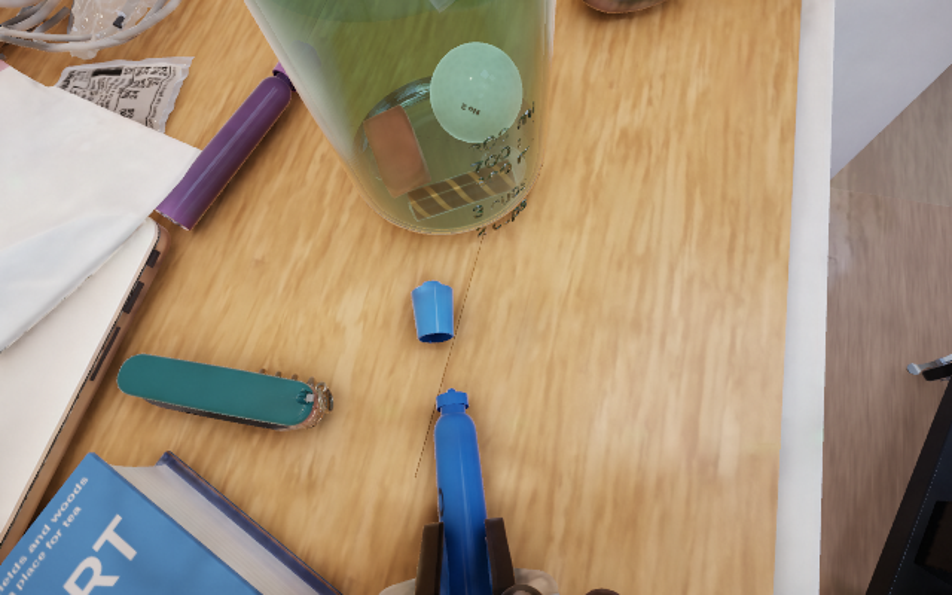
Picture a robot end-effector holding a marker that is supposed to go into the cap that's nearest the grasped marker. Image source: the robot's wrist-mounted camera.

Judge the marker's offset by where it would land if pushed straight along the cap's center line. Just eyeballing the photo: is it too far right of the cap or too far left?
It's too far right.

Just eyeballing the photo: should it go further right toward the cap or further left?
It should go further left.

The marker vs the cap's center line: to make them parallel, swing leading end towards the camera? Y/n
Yes

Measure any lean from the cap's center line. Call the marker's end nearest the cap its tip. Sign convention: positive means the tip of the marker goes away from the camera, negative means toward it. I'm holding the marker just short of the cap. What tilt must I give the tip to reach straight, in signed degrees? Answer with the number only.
-7

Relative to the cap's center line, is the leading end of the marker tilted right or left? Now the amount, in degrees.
0 deg
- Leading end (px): x=450, y=388
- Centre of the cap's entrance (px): x=436, y=338
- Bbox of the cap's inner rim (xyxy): [419, 332, 452, 342]
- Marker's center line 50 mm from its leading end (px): x=463, y=522
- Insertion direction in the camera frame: [-0.11, -0.93, 0.36]
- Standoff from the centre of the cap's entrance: 21.9 mm
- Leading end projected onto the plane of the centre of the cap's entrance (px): x=446, y=336
